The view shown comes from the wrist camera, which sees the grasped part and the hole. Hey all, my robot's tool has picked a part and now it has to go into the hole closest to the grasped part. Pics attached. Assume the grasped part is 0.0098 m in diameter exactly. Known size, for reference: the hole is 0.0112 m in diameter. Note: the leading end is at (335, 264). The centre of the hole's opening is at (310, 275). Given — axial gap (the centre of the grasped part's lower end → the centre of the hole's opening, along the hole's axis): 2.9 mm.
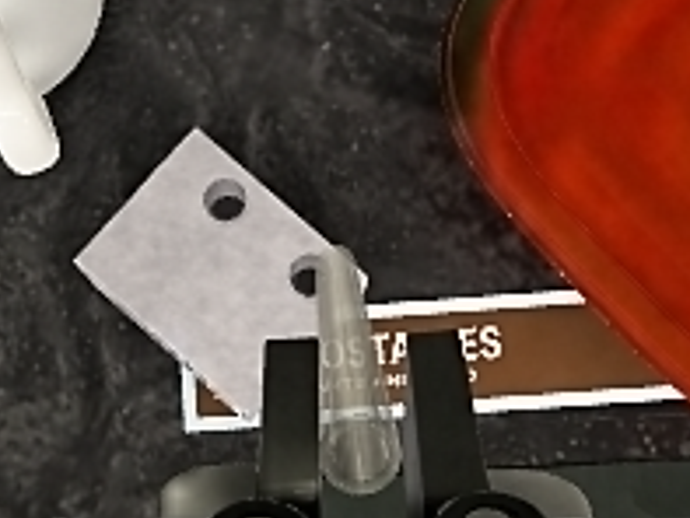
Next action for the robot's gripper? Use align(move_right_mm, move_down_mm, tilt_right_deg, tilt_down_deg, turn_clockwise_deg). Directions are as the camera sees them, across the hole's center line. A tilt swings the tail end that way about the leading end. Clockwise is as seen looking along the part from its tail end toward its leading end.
align(-6.4, 2.1, 1, -17, 0)

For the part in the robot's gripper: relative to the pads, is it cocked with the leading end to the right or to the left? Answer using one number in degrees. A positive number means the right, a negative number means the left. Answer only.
0
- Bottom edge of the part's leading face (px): (335, 284)
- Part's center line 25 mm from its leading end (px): (337, 276)
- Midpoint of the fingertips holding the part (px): (353, 405)
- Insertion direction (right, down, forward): [0.07, 0.08, 0.99]
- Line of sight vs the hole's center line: 10 degrees
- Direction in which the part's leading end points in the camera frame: [0.08, -0.20, 0.98]
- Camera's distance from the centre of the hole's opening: 38.3 cm
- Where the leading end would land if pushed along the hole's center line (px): (335, 266)
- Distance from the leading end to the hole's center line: 7 mm
